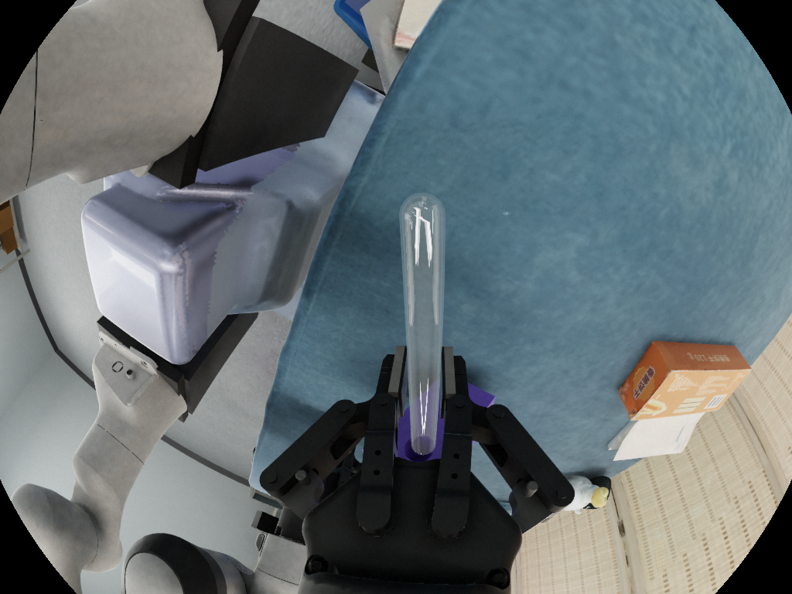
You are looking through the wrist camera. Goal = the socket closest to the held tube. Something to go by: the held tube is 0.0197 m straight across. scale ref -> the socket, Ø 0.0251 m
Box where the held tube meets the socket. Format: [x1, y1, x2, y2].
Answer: [380, 390, 480, 490]
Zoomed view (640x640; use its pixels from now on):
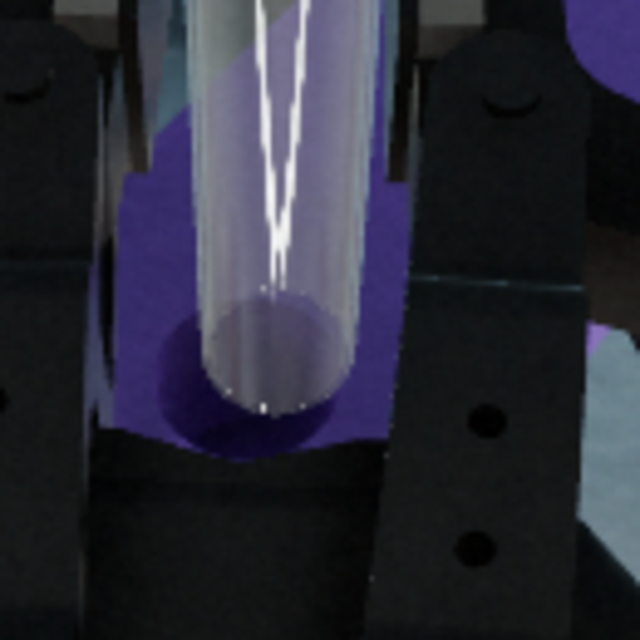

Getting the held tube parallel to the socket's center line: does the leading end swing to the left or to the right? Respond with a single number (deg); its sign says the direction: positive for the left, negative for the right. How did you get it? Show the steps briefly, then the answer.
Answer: Leading end at [278, 350]
50 mm back along its center line: [281, 136]
If it were straight, that would be at [277, 137]
The difference has a component of 4.3 px to the right
At about 9.09 px/mm, that's 4.3 / 9.09 = 0.5 mm
Its rear end leans asin(0.5 / 50) = 1° that way, so its leading end points to the left
Final answer: -1
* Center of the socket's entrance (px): [247, 376]
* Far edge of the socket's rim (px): [247, 298]
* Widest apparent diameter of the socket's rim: 190 px
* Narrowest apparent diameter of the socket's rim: 160 px
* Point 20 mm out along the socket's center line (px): [245, 304]
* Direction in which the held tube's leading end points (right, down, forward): [0.06, 0.84, 0.54]
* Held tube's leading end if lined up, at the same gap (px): [247, 355]
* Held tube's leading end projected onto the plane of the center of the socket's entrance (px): [278, 372]
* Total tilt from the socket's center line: 1°
